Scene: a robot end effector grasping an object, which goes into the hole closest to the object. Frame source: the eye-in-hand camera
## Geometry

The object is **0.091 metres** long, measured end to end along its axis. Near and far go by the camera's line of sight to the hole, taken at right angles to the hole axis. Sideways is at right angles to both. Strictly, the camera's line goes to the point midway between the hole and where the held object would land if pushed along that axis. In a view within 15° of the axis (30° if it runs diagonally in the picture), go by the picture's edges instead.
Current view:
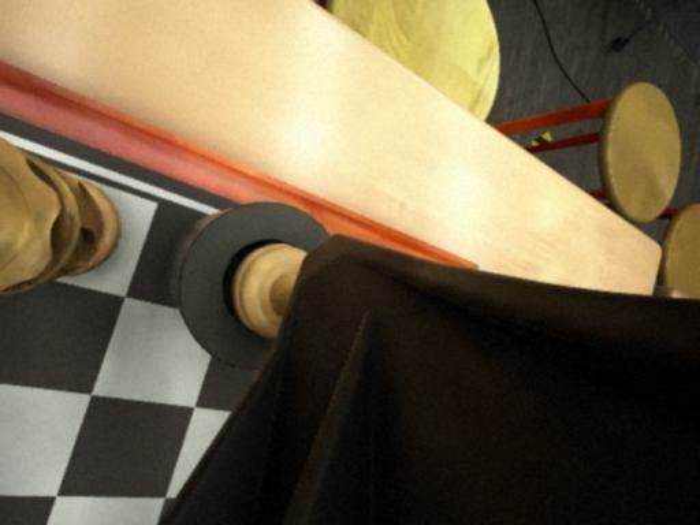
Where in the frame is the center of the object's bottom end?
x=276, y=289
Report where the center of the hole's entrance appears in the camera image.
x=270, y=286
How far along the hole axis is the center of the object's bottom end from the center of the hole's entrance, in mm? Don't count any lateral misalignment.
1.5 mm
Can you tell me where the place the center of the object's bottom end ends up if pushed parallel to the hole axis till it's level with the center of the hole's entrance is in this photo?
x=274, y=289
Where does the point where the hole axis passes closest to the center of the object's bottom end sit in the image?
x=271, y=287
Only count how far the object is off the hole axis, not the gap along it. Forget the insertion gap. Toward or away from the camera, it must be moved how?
Toward the camera
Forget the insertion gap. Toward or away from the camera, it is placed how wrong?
Too far away from the camera
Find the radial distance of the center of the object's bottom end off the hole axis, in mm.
1.6
